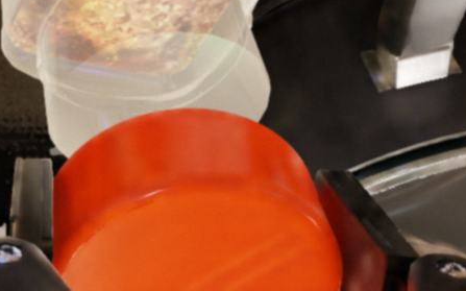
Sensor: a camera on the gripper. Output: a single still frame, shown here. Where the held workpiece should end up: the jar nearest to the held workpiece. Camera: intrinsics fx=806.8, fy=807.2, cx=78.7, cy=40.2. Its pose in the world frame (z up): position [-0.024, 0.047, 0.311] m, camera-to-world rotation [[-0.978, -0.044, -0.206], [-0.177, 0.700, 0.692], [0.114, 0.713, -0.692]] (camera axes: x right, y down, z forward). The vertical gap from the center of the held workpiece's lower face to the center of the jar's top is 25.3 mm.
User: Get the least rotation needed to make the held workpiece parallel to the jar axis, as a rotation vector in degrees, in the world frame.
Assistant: [-17, -8, 0]
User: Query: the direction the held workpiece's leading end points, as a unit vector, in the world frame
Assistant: [-0.13, 0.29, -0.95]
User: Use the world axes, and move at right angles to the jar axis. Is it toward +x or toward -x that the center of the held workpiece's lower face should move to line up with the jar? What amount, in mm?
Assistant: 1 mm +x
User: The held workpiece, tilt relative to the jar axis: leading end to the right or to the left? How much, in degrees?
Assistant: 1° right
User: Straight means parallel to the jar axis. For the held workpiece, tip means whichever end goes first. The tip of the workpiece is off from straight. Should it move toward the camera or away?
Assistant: toward
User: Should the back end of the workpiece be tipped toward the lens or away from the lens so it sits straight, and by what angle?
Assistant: Away from the lens, 19°
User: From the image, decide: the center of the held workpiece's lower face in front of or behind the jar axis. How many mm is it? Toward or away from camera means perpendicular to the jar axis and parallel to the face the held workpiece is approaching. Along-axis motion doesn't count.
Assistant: 5 mm behind
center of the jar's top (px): (159, 111)
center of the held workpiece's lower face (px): (178, 222)
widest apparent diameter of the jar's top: 225 px
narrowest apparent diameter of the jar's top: 139 px
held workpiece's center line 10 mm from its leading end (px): (185, 256)
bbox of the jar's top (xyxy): [46, 32, 269, 177]
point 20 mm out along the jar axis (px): (176, 186)
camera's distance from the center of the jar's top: 18.4 cm
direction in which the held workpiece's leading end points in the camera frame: [-0.03, -0.46, 0.89]
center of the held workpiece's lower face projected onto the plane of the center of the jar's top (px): (156, 126)
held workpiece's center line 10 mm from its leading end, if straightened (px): (188, 265)
